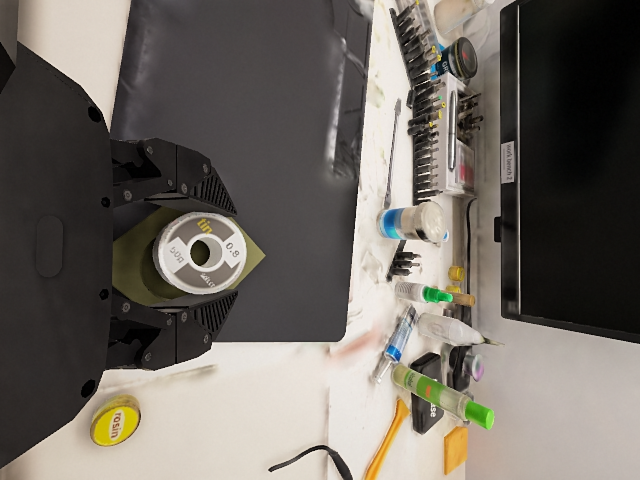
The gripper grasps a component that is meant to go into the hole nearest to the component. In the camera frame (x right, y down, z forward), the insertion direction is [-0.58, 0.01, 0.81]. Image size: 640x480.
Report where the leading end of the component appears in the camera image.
[195, 253]
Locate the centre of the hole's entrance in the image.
[185, 266]
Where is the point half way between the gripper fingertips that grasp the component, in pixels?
[222, 253]
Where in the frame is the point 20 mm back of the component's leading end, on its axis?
[202, 253]
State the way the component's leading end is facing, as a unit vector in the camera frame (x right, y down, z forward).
[-0.62, 0.03, 0.79]
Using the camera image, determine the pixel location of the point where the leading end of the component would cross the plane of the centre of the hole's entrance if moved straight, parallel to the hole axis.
[194, 252]
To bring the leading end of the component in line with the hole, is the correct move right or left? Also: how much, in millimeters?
left, 6.9 mm
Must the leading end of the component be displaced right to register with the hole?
no
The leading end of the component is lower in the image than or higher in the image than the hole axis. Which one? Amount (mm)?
higher, 9.9 mm
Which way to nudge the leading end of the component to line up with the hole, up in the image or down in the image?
down
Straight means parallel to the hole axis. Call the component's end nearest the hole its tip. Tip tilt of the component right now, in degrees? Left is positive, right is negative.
+2°
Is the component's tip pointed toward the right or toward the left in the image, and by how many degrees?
Toward the left, 2°
